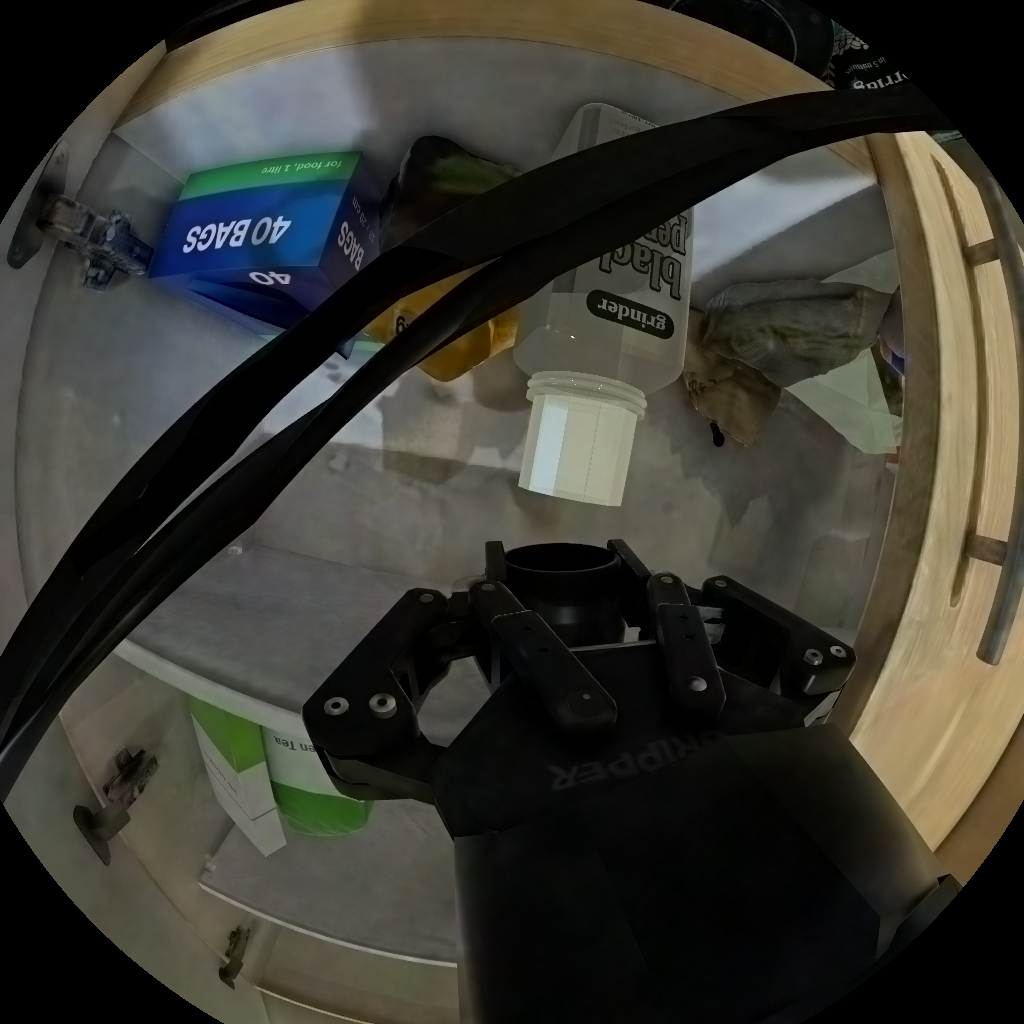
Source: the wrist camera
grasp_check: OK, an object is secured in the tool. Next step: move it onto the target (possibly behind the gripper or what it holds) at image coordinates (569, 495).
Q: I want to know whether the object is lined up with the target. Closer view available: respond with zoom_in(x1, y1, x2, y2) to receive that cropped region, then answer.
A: zoom_in(460, 440, 670, 650)
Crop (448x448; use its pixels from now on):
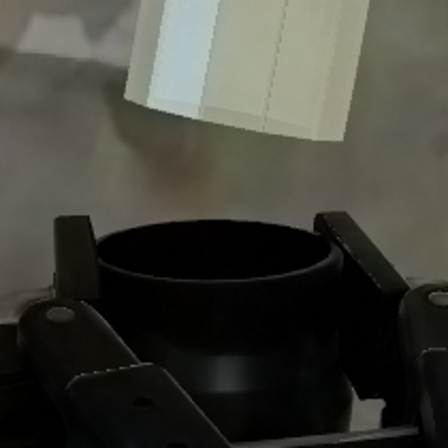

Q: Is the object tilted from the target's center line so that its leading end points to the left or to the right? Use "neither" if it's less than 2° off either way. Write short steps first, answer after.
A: Leading end at (213, 246)
30 mm back along its center line: (212, 396)
If it were straight, that would be at (181, 395)
The difference has a component of 31.2 px to the right
At about 5.23 px/mm, that's 31.2 / 5.23 = 6.0 mm
Its tail end leans asin(6.0 / 30) = 12° that way, so its leading end points to the left
Final answer: Left

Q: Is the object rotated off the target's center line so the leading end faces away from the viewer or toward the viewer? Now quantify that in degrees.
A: Toward, 2°
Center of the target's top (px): (233, 117)
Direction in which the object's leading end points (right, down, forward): [-0.03, -0.99, -0.15]

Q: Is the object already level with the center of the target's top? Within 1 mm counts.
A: No
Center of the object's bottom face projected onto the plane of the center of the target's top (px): (238, 121)
